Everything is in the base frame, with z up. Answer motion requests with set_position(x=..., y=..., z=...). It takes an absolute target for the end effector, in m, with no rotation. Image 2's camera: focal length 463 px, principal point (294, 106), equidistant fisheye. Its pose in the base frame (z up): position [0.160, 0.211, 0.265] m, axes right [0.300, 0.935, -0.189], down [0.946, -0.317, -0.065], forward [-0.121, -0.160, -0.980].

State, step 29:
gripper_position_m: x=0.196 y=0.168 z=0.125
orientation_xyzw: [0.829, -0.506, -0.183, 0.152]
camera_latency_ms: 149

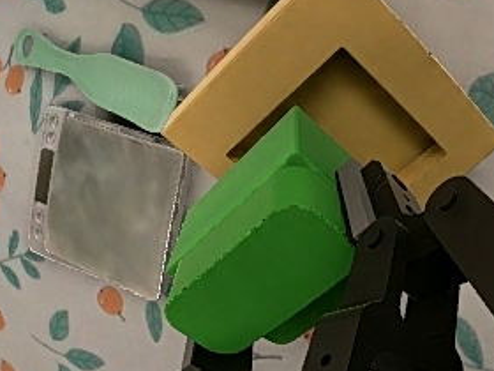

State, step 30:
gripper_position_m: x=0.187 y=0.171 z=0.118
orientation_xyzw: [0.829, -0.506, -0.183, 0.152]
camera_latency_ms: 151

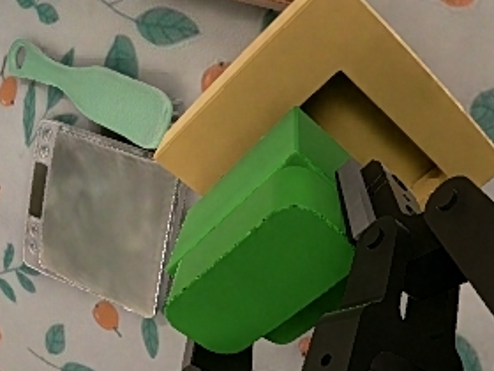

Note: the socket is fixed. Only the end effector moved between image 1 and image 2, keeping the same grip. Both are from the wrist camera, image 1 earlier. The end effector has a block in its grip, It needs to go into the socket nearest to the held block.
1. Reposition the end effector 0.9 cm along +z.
set_position(x=0.187, y=0.171, z=0.127)

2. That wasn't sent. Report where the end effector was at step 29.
x=0.196 y=0.168 z=0.125

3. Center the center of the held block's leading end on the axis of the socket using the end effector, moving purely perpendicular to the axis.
set_position(x=0.185, y=0.188, z=0.119)
